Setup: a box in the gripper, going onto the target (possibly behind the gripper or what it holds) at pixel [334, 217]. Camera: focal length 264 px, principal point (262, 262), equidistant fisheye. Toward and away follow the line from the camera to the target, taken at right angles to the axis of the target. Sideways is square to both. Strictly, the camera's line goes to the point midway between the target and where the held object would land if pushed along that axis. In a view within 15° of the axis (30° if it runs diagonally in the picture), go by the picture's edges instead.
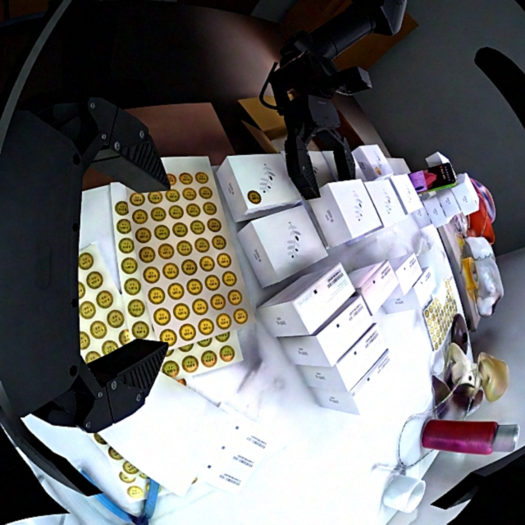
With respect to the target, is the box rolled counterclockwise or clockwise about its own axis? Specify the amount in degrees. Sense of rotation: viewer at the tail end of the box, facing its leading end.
0 degrees
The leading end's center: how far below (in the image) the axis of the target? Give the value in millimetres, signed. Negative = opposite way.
0
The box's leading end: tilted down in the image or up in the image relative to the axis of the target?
up
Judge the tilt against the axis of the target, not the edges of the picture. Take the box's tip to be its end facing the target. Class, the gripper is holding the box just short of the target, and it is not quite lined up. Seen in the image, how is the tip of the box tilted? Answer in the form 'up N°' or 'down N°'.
up 2°
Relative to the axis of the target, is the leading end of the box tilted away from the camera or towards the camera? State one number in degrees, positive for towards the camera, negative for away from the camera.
3
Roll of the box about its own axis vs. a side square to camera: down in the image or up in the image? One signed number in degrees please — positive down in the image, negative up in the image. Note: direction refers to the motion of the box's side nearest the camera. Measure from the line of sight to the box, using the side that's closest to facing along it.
-5
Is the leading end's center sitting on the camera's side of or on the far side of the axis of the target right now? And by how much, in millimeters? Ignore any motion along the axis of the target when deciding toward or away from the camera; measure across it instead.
Unclear from this view: somewhere between 5 mm to the camera's side and 7 mm to the far side. A closer look or another angle would help.
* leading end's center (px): (336, 216)
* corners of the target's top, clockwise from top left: (302, 198), (340, 190), (361, 234), (326, 249)
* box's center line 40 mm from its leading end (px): (354, 207)
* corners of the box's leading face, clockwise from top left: (306, 196), (341, 190), (361, 233), (329, 248)
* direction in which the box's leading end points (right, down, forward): [-0.53, 0.25, 0.81]
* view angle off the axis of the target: 51 degrees
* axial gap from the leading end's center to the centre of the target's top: 5 mm
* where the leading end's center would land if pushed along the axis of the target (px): (334, 217)
